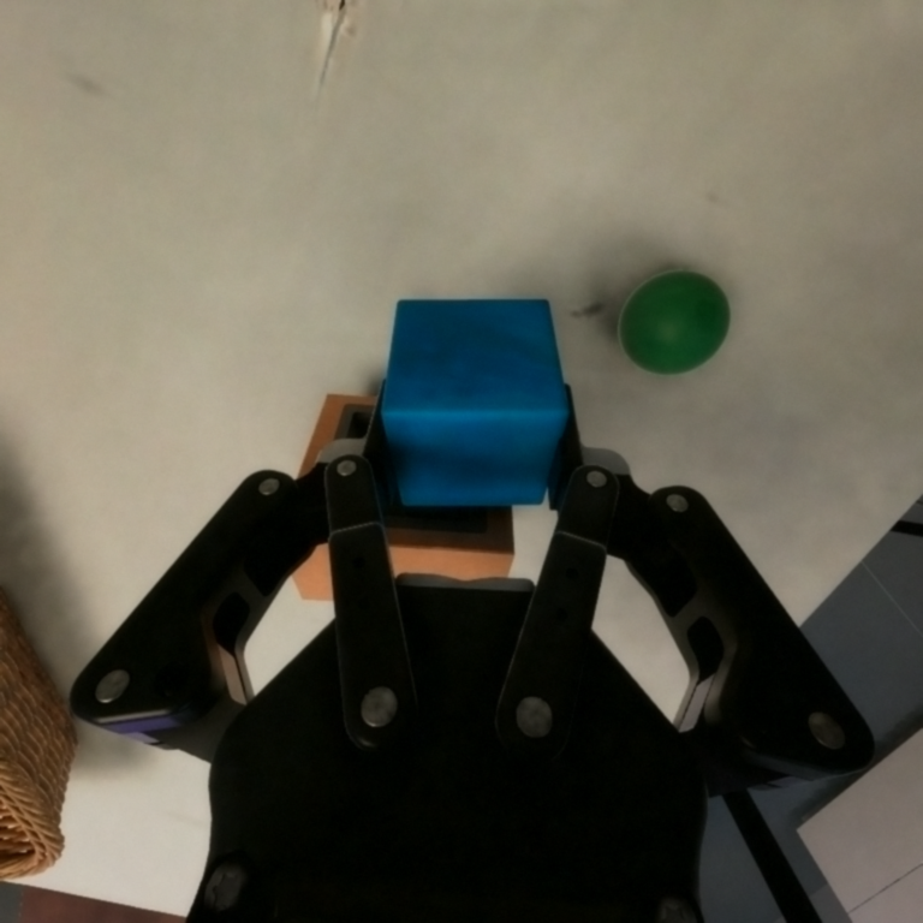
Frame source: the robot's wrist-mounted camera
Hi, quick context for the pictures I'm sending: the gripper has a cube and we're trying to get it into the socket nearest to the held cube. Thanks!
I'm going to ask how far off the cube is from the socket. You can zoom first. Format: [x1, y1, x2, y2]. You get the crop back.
[160, 110, 710, 660]
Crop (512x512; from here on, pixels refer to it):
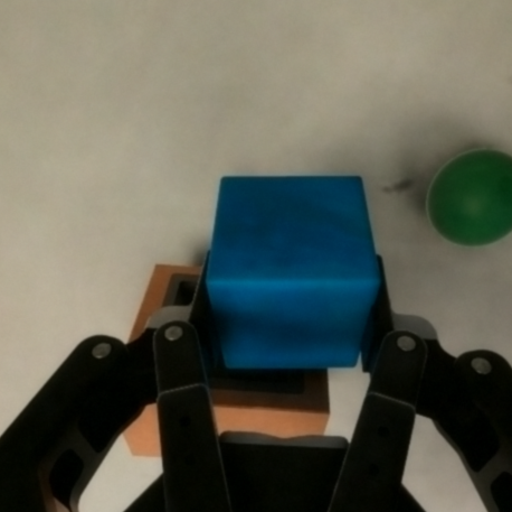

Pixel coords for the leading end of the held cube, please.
[290, 316]

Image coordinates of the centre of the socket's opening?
[230, 326]

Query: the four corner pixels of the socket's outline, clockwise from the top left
[180, 280], [293, 288], [291, 383], [153, 374]

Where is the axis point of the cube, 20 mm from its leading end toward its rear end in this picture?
[290, 284]

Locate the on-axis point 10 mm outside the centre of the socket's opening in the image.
[230, 310]

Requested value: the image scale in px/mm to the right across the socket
2.4

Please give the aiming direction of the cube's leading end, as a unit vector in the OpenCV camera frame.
[0.01, 0.57, 0.82]

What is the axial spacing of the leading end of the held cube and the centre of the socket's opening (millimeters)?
9.0 mm

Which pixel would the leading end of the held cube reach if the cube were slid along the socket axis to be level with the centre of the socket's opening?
[288, 331]

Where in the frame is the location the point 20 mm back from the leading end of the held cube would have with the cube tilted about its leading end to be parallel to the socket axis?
[294, 280]

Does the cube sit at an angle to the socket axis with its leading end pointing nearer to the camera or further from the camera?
Further

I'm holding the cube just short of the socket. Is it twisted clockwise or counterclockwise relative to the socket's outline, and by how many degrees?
Counterclockwise, 2 degrees.

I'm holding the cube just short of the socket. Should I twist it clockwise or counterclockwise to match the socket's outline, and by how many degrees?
Clockwise, 2 degrees.

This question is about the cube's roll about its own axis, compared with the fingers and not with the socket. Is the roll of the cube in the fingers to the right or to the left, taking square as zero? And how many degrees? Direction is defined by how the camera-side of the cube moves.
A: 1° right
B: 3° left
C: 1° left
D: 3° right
D

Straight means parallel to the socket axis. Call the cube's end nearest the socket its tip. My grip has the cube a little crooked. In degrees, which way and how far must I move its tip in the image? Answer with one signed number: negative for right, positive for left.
5°

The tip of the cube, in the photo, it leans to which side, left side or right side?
right
